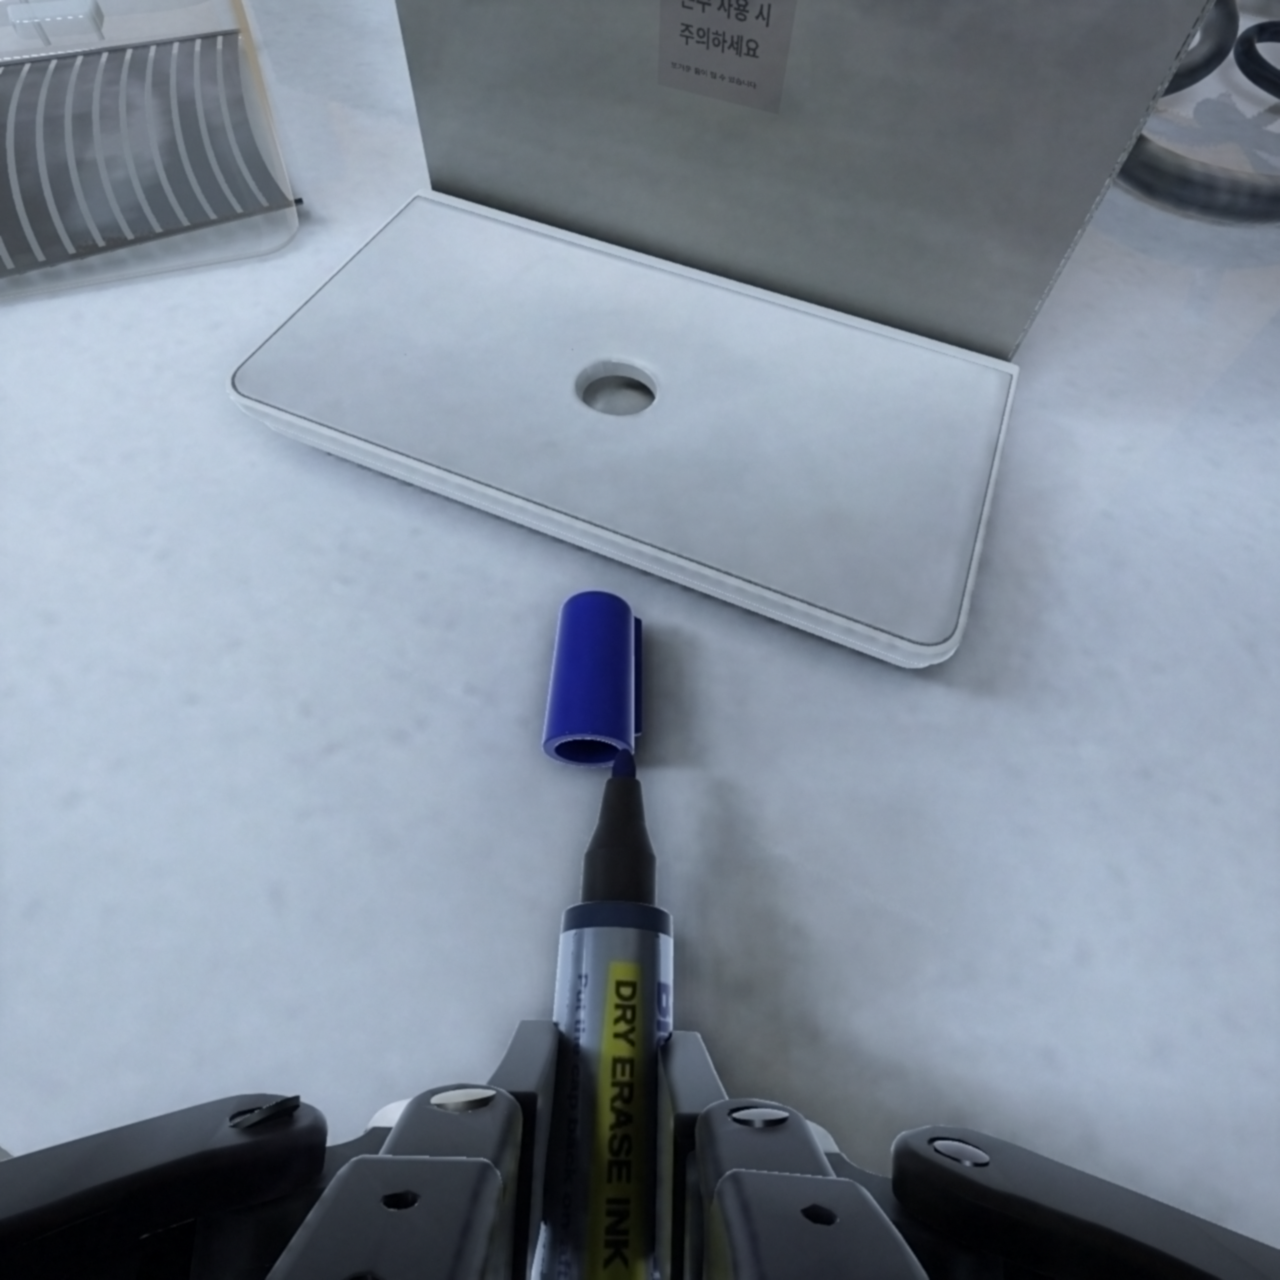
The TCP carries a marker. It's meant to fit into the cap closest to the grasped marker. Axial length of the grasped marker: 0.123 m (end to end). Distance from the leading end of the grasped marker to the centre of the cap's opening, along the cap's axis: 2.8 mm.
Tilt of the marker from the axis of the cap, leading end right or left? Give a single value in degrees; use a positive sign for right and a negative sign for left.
0.4
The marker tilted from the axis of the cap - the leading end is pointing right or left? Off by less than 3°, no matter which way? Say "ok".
ok
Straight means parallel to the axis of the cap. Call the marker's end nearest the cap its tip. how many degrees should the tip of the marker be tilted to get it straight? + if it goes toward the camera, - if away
+2.9°
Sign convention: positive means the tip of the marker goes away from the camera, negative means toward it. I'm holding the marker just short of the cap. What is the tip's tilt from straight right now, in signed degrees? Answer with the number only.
2.9
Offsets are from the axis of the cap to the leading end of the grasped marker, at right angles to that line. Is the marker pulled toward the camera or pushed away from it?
pulled
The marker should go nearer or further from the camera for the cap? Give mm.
Further, 9 mm.
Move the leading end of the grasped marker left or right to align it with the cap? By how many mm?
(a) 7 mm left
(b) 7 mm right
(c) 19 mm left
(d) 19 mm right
a
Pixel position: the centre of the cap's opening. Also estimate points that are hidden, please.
(587, 751)
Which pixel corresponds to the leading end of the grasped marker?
(624, 748)
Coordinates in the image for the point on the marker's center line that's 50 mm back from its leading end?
(611, 1047)
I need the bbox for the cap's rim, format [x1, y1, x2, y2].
[554, 738, 621, 763]
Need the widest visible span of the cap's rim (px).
67 px
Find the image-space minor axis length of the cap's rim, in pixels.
25 px
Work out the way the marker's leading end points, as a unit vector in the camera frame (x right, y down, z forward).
[0.03, -0.84, 0.54]
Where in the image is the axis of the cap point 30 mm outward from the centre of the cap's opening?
(577, 905)
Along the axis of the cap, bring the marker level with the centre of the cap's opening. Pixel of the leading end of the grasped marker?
(625, 735)
